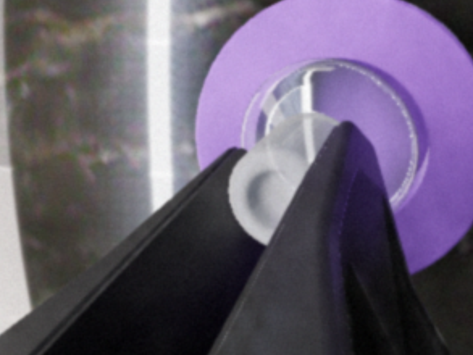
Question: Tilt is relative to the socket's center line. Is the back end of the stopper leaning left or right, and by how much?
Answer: Left, 6°
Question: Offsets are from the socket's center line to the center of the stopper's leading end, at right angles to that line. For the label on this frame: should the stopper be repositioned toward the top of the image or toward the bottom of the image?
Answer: Bottom
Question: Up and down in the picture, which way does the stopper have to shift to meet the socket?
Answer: Down
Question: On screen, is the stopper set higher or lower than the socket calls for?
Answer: higher
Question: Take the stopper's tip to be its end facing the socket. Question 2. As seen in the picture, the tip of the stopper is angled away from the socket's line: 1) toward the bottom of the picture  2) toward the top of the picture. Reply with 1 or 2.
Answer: 2
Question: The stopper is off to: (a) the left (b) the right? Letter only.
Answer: a
